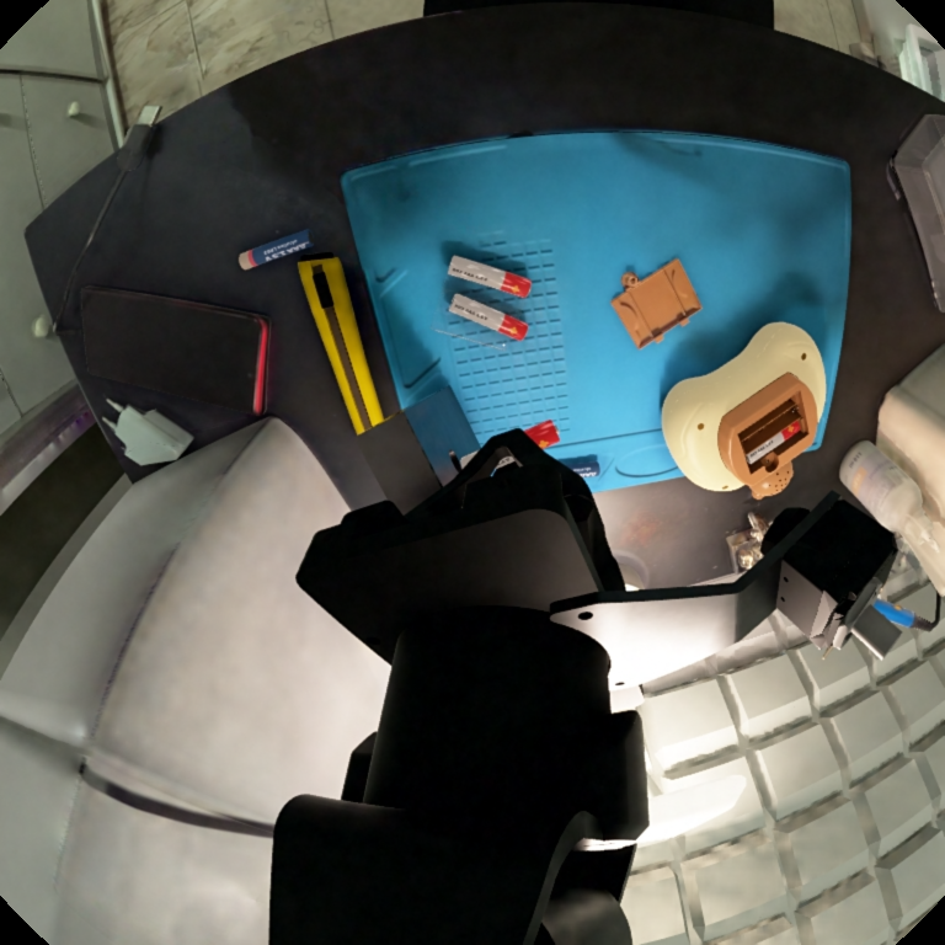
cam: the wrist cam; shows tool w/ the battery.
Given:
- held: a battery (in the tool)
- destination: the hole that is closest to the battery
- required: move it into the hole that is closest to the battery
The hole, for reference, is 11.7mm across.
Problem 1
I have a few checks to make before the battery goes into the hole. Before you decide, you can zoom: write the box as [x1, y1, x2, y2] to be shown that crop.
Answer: [400, 430, 530, 560]
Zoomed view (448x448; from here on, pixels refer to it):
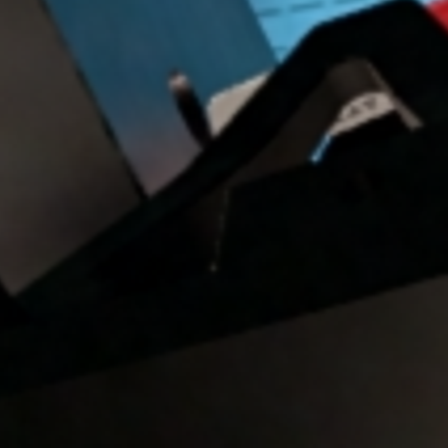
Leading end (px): (224, 136)
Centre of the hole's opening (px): (191, 110)
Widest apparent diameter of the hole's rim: 90 px
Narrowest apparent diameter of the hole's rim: 23 px
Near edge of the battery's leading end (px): (216, 140)
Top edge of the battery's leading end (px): (208, 99)
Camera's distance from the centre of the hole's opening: 19.4 cm
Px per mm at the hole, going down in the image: 7.7
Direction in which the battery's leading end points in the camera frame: [-0.90, 0.39, 0.22]
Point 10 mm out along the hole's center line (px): (260, 79)
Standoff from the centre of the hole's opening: 3.1 mm
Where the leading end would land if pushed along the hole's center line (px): (203, 145)

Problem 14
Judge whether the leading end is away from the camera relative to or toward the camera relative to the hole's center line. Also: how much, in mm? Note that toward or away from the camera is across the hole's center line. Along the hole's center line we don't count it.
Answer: Toward, 1.7 mm
